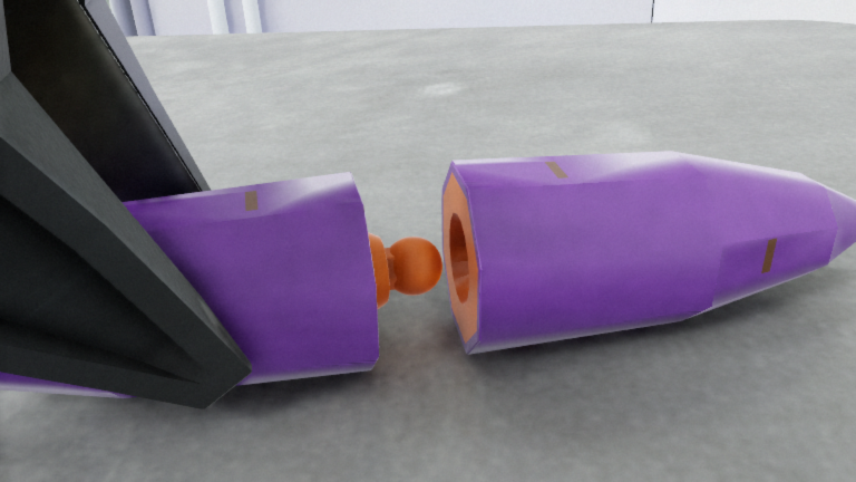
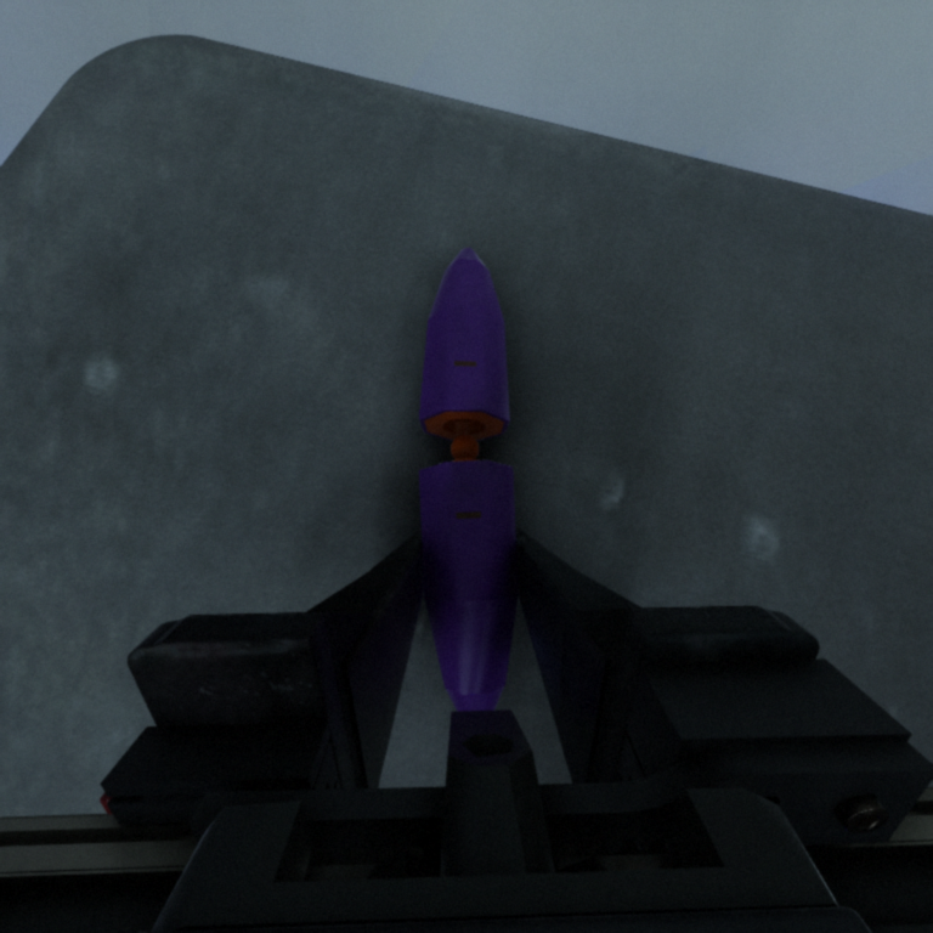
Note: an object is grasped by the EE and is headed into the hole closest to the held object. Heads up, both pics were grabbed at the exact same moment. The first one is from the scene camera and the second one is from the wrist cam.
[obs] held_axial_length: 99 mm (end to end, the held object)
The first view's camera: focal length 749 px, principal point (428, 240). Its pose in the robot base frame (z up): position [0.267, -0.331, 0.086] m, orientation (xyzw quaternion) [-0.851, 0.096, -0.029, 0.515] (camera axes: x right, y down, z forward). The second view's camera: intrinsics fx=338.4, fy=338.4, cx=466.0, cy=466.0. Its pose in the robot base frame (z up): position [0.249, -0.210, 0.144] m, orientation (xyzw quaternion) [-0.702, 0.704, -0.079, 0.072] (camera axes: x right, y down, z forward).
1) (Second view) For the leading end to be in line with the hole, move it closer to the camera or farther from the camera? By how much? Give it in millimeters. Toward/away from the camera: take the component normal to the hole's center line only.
0.4 mm closer

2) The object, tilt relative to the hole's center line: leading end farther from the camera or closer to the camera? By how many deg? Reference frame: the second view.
1° farther

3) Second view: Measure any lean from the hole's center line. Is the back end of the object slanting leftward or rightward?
It slants rightward.

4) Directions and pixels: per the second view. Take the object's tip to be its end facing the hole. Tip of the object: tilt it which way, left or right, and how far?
3° to the right

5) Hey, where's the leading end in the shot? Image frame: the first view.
(441, 262)

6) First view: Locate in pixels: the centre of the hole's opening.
(459, 258)

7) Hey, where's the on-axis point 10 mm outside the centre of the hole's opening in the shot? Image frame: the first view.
(406, 264)

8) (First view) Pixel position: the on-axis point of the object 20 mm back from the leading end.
(334, 275)

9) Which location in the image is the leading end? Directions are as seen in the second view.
(464, 435)

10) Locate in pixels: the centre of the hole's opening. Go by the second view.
(464, 426)

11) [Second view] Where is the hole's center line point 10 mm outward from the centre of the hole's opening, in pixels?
(463, 451)

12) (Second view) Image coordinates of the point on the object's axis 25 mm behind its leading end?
(467, 498)

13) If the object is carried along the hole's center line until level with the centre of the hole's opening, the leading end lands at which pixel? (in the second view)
(464, 427)

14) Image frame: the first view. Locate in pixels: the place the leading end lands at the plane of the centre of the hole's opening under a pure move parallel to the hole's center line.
(459, 260)
